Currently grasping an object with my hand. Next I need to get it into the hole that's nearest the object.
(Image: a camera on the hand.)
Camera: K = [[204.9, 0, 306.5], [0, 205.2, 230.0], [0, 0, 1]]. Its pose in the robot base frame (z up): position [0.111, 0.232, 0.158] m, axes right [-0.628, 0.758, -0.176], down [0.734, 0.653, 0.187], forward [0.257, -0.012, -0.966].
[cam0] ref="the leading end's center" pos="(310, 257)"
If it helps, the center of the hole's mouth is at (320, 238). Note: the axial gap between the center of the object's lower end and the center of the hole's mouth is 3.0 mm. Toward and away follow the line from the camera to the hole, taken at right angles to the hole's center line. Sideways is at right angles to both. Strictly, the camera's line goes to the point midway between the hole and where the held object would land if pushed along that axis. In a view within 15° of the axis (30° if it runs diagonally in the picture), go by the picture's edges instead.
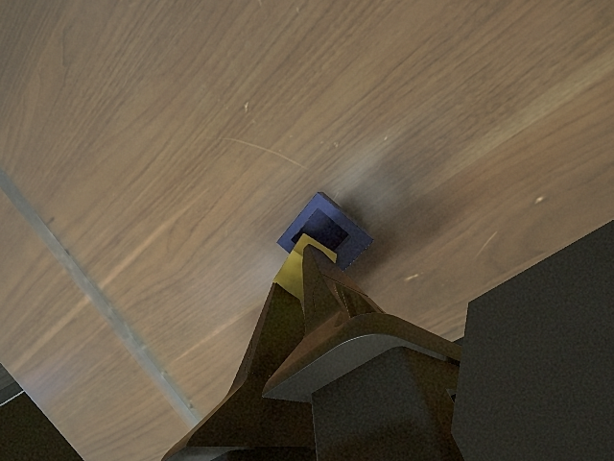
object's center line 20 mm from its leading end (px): (303, 274)
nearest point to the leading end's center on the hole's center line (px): (319, 239)
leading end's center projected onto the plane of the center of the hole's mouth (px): (311, 256)
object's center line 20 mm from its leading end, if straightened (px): (304, 269)

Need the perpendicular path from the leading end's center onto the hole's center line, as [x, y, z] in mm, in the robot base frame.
[-13.0, -3.3, 0.0]

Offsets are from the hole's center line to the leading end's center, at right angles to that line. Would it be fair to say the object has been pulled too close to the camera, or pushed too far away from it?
pushed

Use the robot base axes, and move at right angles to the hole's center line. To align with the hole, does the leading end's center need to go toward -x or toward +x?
-x

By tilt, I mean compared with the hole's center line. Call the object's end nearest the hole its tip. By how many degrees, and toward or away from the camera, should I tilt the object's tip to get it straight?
10 degrees, away from the camera.

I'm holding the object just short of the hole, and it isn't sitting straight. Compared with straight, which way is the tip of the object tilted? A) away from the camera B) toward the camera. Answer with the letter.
B

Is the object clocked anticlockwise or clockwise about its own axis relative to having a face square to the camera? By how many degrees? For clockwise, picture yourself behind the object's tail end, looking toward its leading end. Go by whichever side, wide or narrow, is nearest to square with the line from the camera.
clockwise, 10 degrees

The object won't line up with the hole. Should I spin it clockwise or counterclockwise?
Spin it 7° clockwise.

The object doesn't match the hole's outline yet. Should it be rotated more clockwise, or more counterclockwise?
It should be rotated more clockwise.
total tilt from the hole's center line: 10 degrees
